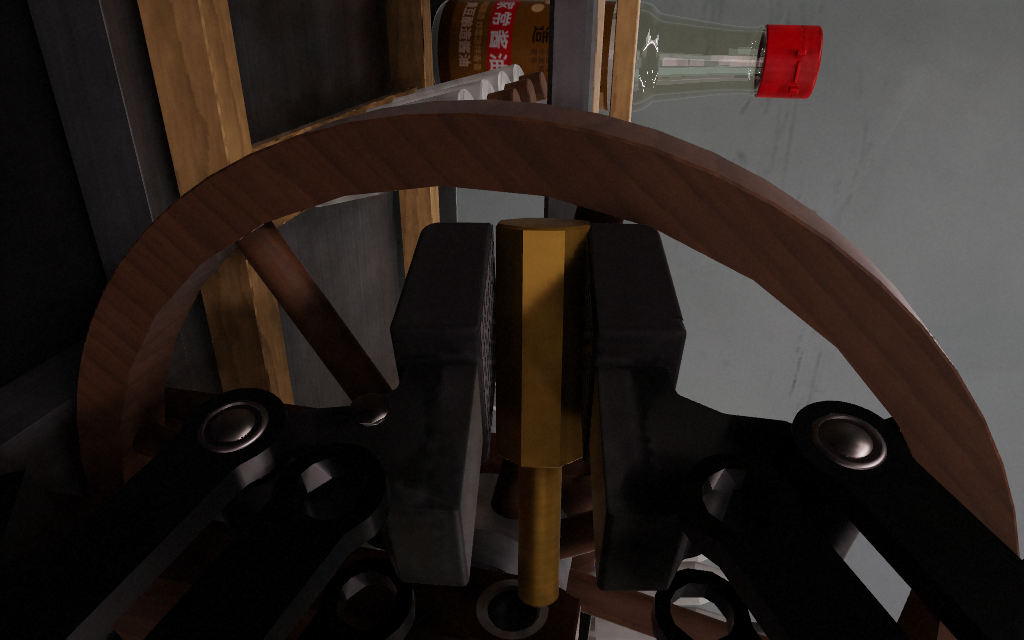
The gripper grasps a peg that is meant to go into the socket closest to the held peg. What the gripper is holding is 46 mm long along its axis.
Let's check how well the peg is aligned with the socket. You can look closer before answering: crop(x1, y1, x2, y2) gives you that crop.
crop(330, 270, 700, 640)
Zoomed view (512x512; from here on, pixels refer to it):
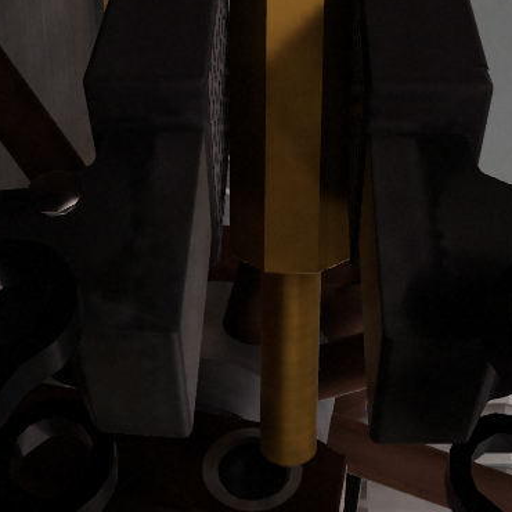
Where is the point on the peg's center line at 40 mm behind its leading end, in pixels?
(295, 11)
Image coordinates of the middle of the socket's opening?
(252, 468)
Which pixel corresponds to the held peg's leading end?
(288, 455)
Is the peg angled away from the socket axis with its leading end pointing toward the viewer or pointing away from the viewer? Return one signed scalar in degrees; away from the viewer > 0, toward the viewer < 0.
-11.8
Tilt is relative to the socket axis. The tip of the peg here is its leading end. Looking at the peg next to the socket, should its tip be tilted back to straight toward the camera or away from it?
Its tip should be tilted back away from the camera.
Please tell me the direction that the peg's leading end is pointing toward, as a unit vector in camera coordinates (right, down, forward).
[0.00, 0.97, 0.25]
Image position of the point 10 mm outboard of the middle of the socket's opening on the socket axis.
(249, 385)
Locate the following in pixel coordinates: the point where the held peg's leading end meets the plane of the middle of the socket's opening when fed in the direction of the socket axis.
(288, 471)
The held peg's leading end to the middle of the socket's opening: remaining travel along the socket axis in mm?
2 mm
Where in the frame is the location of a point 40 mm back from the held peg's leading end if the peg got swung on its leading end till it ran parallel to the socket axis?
(285, 45)
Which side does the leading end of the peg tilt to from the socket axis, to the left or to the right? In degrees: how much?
Left, 1.4°
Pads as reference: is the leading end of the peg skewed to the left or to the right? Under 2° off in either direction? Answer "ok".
ok
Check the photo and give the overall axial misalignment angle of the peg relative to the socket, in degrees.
11.9°
